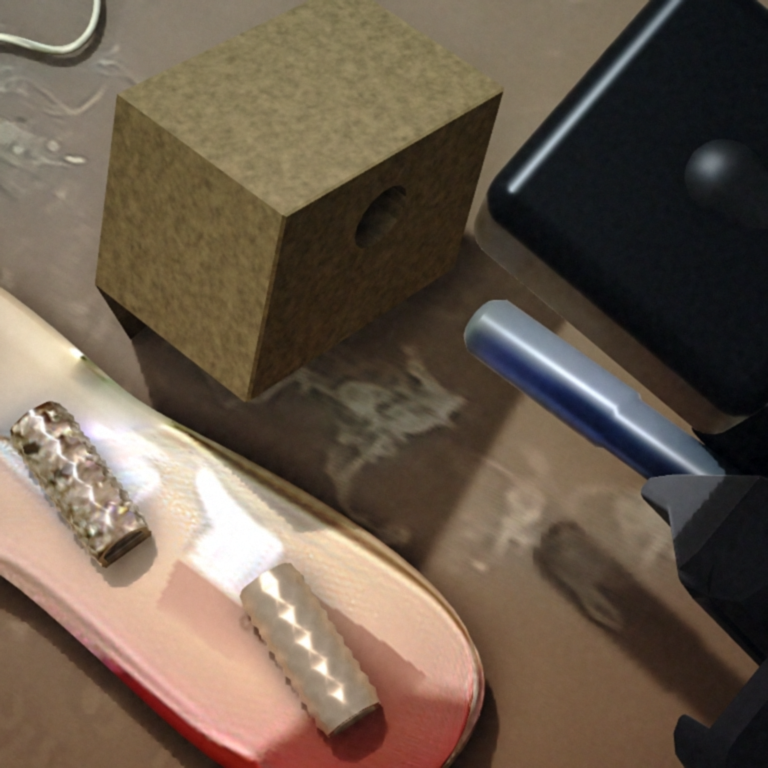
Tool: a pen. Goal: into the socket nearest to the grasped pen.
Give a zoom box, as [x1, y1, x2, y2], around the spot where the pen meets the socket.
[250, 70, 690, 510]
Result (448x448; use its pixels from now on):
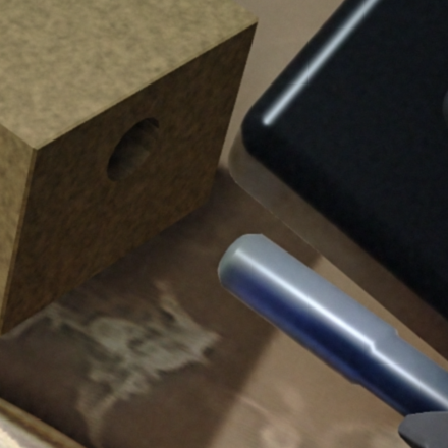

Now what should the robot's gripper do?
Shift the pen 5.1 mm up in the image and 8.1 mm toward the camera. Then guide it straight in.
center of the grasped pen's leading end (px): (234, 255)
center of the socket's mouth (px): (133, 149)
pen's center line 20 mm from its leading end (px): (314, 313)
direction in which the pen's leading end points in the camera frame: [-0.73, -0.56, 0.39]
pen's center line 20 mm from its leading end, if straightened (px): (315, 313)
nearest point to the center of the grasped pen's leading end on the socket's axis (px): (237, 224)
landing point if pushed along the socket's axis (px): (132, 181)
